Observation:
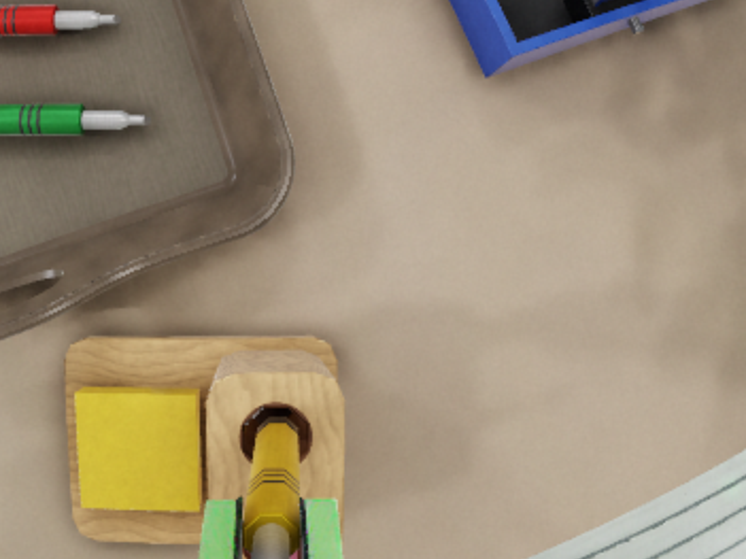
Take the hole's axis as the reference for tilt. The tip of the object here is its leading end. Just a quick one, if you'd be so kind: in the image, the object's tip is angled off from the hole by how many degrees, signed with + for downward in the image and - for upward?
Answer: -4°
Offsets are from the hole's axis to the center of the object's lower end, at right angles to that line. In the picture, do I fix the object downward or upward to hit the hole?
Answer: Fix it downward in the picture.
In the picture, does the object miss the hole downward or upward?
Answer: It misses upward in the picture.
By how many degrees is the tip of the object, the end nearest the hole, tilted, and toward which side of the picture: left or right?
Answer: 3° to the right
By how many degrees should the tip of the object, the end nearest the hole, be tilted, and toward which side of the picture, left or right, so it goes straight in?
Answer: 3° to the left
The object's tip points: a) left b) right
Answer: b
